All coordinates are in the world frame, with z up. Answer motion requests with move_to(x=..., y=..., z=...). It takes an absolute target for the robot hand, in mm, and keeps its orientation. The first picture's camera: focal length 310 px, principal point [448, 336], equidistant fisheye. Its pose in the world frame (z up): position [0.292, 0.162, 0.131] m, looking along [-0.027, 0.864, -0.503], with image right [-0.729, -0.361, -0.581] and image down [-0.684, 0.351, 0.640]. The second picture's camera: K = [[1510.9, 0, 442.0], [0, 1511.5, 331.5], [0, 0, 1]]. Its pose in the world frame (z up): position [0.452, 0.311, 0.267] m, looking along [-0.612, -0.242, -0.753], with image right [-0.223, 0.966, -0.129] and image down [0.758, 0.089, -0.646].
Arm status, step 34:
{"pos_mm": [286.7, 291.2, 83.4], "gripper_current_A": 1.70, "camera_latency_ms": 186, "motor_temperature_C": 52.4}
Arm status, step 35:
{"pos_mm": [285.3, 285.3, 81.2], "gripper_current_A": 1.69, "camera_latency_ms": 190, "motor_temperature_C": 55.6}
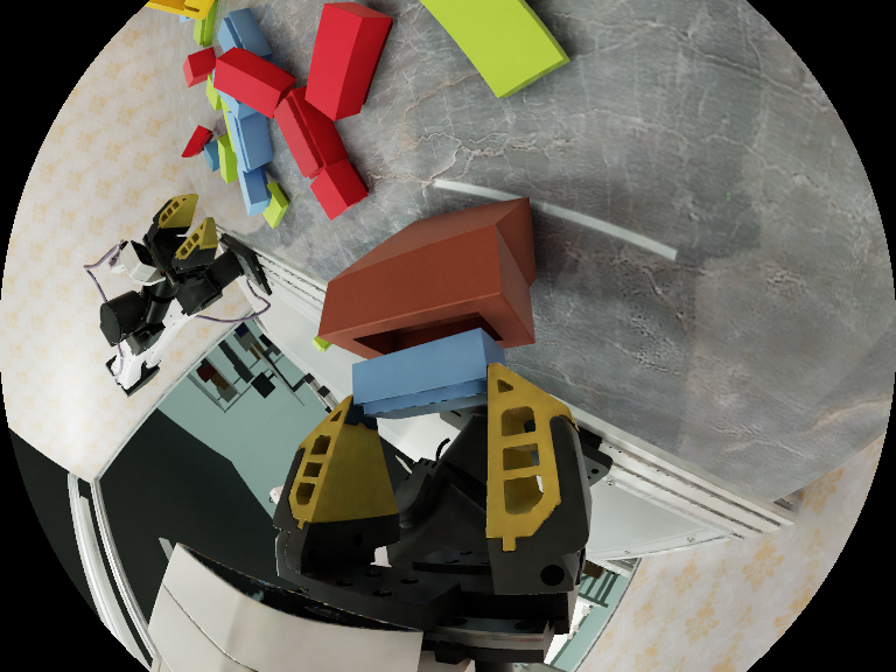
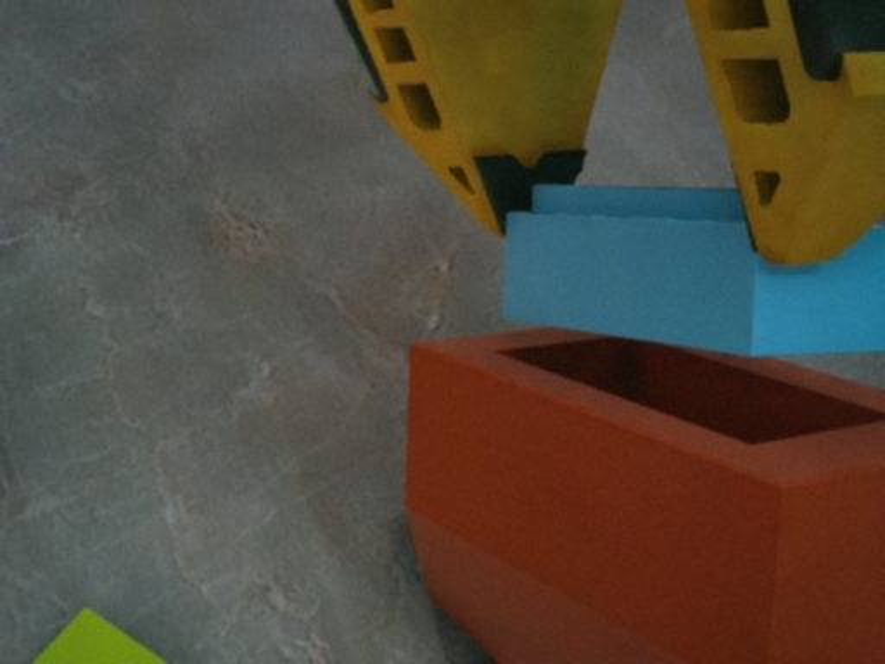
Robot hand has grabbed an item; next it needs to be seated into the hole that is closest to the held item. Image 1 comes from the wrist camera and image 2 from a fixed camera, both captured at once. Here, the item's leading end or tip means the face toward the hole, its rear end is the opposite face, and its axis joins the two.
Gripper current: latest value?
1.69 A

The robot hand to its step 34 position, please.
move_to(x=286.7, y=291.2, z=83.4)

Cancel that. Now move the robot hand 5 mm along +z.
move_to(x=285.3, y=285.3, z=86.2)
